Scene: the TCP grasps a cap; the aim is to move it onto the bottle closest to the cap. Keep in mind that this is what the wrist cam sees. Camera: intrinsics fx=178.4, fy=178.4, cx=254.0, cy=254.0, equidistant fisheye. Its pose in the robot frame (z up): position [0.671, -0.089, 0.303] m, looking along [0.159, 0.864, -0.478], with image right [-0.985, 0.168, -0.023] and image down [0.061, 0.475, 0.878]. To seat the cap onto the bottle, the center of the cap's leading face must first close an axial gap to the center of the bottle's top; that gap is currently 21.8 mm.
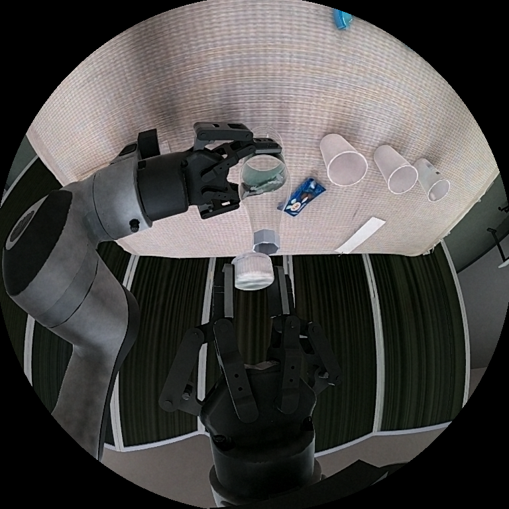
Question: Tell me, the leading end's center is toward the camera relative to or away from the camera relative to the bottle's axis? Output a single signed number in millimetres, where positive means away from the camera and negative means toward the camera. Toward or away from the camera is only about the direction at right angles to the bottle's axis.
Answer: -15
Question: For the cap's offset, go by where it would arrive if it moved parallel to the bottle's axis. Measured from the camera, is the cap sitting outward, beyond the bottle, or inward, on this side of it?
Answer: Inward
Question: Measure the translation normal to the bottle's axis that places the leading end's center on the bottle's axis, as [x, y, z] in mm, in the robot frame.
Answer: [-9.8, 16.7, 0.0]
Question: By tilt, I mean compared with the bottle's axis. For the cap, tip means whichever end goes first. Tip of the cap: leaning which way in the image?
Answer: Left
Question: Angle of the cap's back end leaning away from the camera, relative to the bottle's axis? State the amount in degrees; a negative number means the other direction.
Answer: -4
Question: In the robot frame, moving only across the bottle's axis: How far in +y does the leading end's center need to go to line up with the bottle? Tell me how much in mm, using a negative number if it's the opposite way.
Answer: 17
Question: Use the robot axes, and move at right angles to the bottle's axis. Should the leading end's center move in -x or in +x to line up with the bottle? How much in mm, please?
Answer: -x, 10 mm
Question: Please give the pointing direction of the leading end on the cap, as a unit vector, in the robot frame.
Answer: [0.13, 0.06, -0.99]
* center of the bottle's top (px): [265, 249]
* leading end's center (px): [251, 263]
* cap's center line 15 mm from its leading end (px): [253, 280]
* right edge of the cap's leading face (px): [271, 261]
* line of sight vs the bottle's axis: 60°
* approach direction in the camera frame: [0.02, -0.88, 0.48]
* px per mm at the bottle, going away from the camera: 0.6
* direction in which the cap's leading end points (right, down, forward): [-0.10, -0.83, 0.54]
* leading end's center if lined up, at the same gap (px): [266, 271]
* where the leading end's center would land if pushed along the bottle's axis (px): [252, 239]
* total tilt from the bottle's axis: 8°
